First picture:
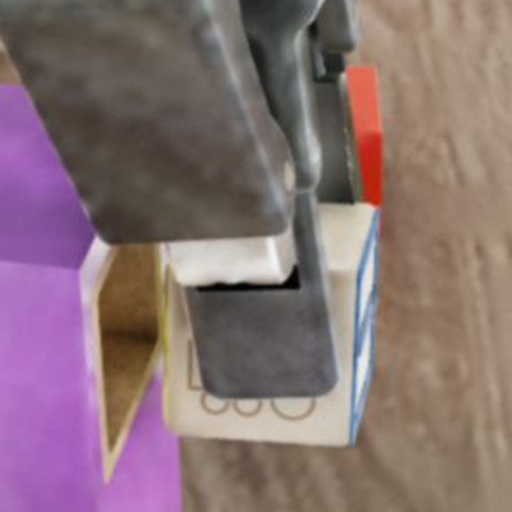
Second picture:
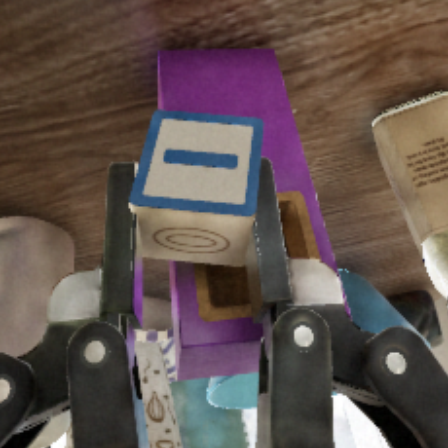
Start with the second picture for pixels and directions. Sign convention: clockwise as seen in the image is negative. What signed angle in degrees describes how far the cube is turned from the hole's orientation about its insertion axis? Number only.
-14
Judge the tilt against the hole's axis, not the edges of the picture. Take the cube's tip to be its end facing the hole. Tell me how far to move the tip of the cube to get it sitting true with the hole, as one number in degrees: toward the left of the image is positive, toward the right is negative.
4°
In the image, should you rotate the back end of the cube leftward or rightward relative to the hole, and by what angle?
Rightward, 4°
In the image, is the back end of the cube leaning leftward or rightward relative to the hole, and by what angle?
Leftward, 4°
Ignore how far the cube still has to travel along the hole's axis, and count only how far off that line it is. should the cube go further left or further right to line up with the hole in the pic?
further right
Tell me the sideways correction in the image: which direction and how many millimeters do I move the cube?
Right, 18.2 mm
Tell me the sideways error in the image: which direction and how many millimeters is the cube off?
Left, 18.2 mm
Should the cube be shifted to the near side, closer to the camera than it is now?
Yes
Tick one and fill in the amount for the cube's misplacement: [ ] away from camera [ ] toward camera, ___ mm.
Away from camera, 4.2 mm
